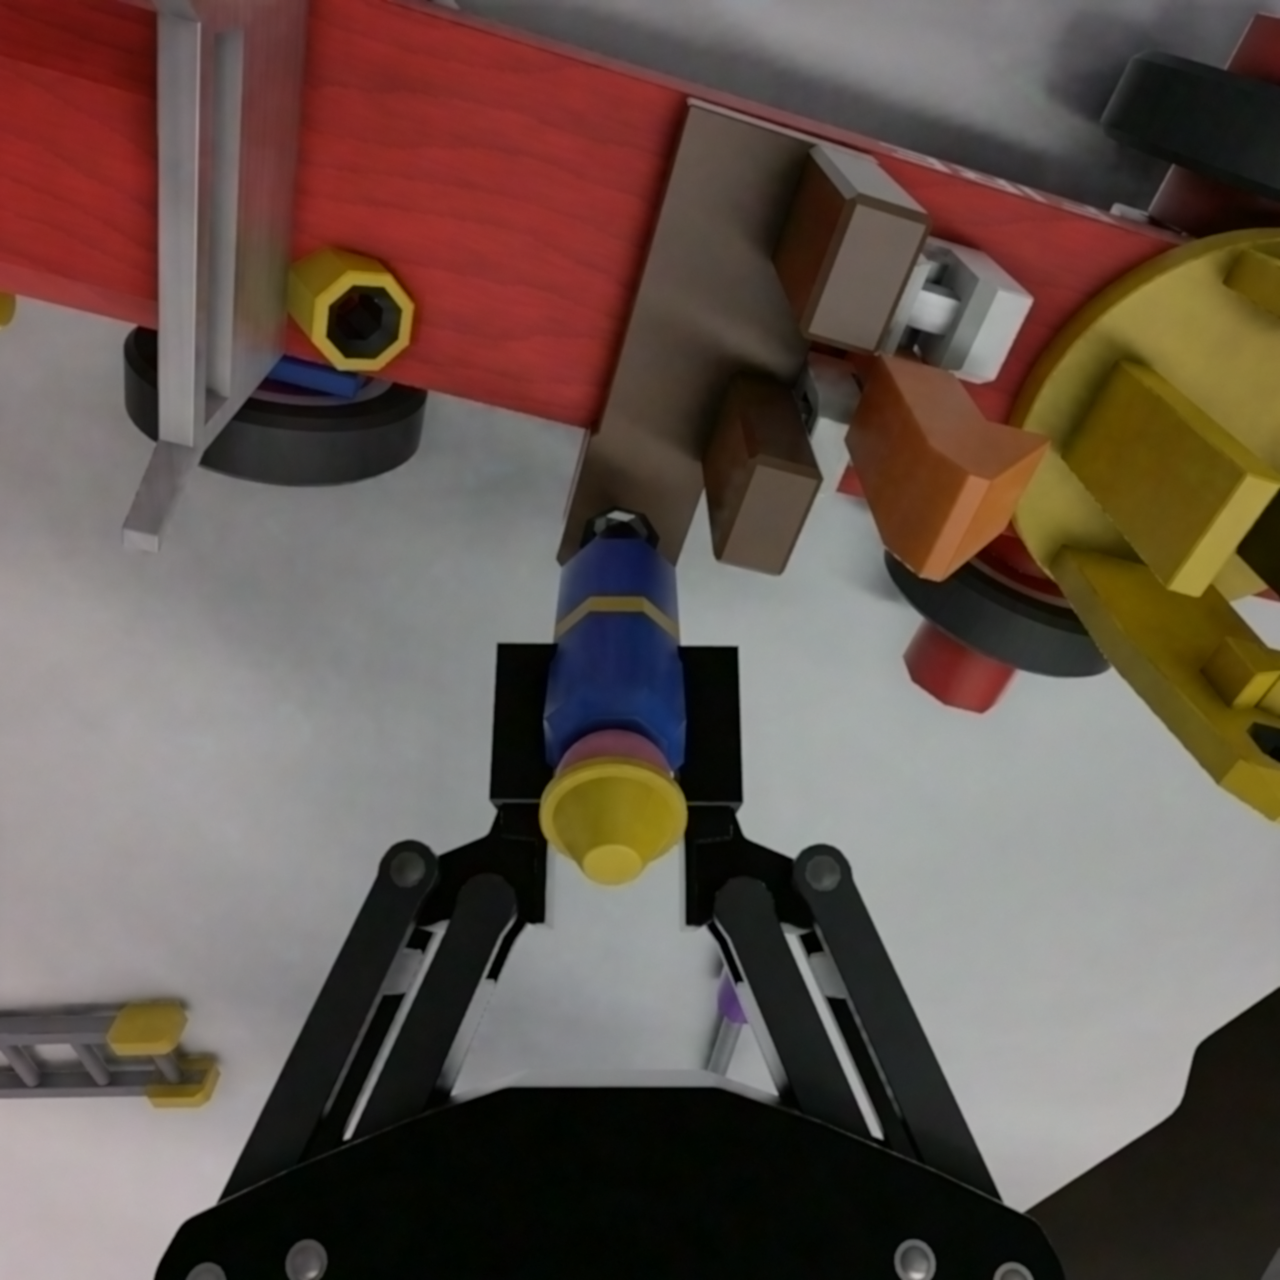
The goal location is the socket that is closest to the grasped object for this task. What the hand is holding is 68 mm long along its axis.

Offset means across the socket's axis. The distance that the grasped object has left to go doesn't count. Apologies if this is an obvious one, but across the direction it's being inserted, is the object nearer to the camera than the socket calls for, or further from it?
nearer
